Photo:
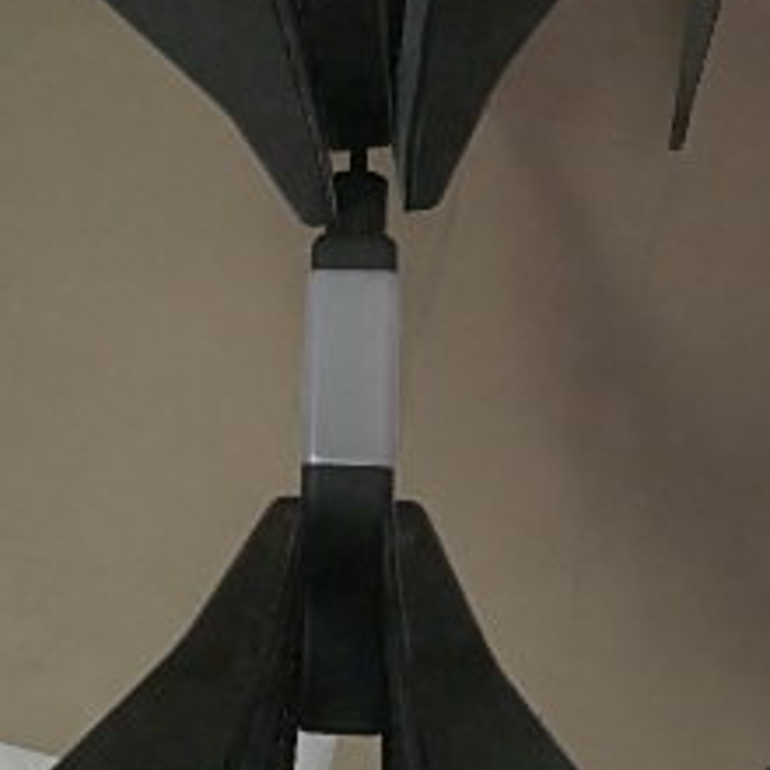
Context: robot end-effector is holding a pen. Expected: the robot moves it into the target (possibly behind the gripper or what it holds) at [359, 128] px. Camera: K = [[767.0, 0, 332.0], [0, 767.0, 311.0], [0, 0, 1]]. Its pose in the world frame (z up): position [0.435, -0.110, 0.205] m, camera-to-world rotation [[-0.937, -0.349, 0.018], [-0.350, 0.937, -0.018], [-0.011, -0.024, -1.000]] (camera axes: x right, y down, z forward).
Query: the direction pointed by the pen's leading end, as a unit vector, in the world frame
[0.31, -0.93, -0.22]
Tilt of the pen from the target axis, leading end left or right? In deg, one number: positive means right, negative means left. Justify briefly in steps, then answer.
Leading end at [359, 141]
50 mm back along its center line: [348, 469]
If it were straight, that would be at [399, 465]
The difference has a component of 51.3 px left
At about 7.29 px/mm, that's 51.3 / 7.29 = 7.0 mm
Its rear end leans asin(7.0 / 50) = 8° that way, so its leading end points right
Answer: 8
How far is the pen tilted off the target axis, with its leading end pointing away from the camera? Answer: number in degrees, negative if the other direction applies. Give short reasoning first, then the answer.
If it were straight, the pen would be seen about 59° from end-on
It's seen about 63° from end-on
Its rear end leans 63 - 59 = 4° away from the camera, so its leading end points towards the camera
Answer: -4
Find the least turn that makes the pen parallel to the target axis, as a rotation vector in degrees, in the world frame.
[5, 0, 8]
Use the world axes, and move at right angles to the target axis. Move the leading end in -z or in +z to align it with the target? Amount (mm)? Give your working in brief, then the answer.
Move right ≈ 0.3 mm, along [-0.89, -0.46, 0.06]
Move away from the camera ≈ -0.4 mm, along [-0.18, 0.24, -0.95]
z: 0.3 × 0.06 + -0.4 × -0.95 = 0.4 mm
Answer: 0.4 mm +z
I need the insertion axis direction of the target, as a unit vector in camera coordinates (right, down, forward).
[-0.10, -0.94, 0.32]
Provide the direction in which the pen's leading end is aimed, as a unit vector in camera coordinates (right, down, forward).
[0.04, -0.97, 0.24]
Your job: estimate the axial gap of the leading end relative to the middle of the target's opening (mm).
2.0
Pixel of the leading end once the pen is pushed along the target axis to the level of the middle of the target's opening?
[357, 130]
